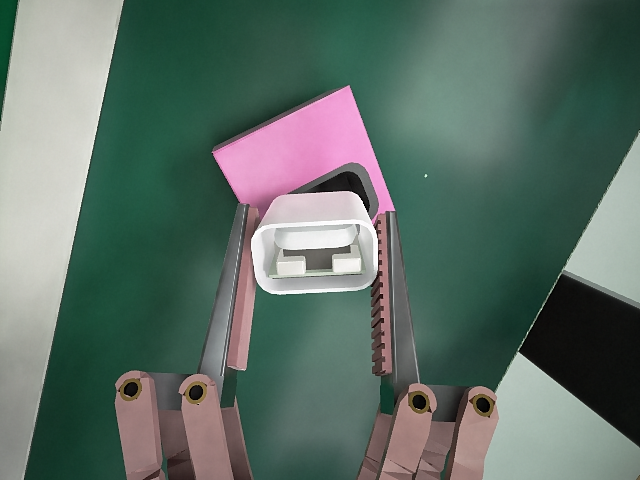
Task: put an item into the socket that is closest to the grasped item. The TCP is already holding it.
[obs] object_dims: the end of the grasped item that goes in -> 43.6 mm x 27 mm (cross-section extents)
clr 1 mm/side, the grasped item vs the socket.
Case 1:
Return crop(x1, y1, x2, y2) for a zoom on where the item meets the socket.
crop(230, 80, 440, 290)
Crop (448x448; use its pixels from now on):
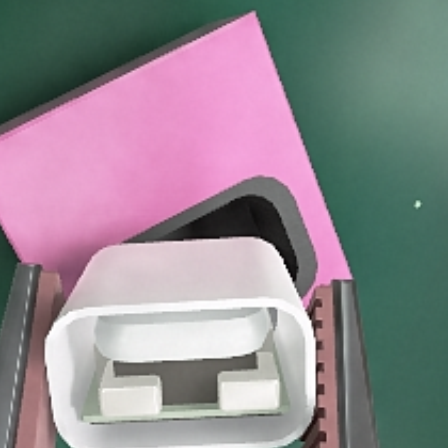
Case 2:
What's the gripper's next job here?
Swing the item's back end 15° to the right and 2° toward the top of the picture, pivoting on its leading end. Turn it 21° anticlockwise, as seen from its back end. Shift the item 11 mm to the right and 1 mm toward the bottom of the picture. Then guide it straight in.
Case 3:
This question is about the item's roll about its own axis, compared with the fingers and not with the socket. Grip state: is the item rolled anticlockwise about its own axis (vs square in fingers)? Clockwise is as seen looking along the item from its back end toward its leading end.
Yes
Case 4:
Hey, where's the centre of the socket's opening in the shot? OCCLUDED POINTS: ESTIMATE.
(208, 276)
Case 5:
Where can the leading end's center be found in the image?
(186, 297)
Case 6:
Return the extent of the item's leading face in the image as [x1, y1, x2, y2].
[87, 236, 282, 353]
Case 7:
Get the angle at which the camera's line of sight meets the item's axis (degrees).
18°
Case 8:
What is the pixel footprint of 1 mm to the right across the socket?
3.9
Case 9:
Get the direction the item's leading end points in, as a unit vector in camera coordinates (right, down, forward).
[0.01, -0.36, 0.93]
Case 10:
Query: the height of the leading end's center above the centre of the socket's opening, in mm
19 mm
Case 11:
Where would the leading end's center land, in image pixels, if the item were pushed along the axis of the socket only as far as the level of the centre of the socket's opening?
(166, 276)
